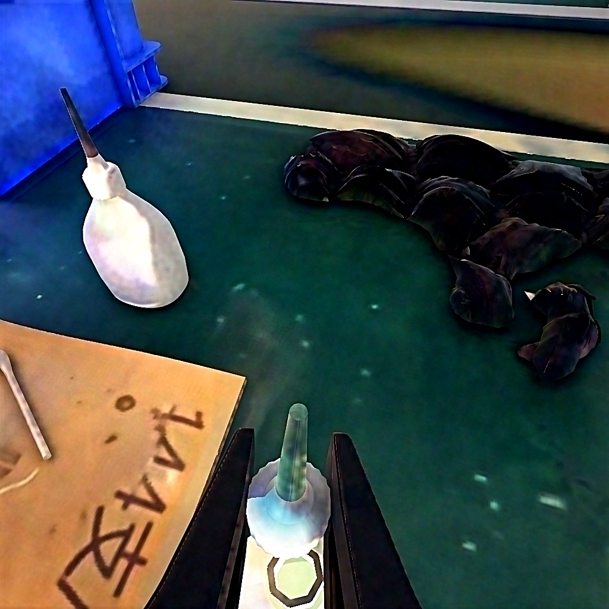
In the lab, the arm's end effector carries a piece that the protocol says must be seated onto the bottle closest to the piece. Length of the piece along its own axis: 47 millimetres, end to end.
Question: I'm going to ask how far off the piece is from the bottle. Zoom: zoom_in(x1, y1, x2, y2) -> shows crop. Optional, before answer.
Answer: zoom_in(140, 349, 400, 609)
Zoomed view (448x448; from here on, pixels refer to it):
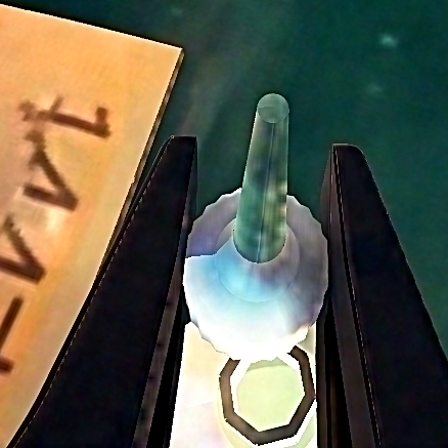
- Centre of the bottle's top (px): [266, 386]
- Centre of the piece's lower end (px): [254, 283]
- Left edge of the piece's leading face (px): [184, 282]
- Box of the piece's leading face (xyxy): [184, 213, 323, 363]
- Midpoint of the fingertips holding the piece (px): [261, 164]
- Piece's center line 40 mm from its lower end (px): [268, 146]
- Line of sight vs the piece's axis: 14 degrees
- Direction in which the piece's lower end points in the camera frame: [-0.06, 0.63, 0.77]

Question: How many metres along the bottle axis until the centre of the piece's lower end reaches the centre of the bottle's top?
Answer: Unclear when looking along the axis: about 0.007 to 0.019 m. A look from the side would settle it.
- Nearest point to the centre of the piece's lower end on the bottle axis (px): [259, 364]
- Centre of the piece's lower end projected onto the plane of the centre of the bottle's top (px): [261, 314]

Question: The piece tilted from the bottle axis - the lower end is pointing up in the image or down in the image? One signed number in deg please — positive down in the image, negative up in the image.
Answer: -1

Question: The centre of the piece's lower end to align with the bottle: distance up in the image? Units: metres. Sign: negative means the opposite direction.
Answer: -0.008

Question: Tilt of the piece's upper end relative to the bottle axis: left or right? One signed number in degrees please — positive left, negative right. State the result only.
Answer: -5
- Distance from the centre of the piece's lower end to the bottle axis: 0.008 m
